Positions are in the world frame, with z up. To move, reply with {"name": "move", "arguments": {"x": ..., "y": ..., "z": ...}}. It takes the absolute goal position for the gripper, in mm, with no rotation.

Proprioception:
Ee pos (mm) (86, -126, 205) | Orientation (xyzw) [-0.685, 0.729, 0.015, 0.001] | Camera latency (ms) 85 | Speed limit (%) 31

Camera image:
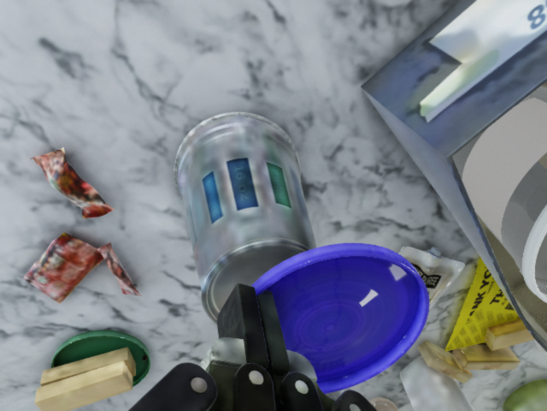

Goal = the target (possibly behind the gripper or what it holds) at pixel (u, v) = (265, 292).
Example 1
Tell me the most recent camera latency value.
85 ms
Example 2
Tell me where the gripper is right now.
(86, -126, 205)
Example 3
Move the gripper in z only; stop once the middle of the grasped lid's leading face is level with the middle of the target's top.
{"name": "move", "arguments": {"x": 86, "y": -126, "z": 167}}
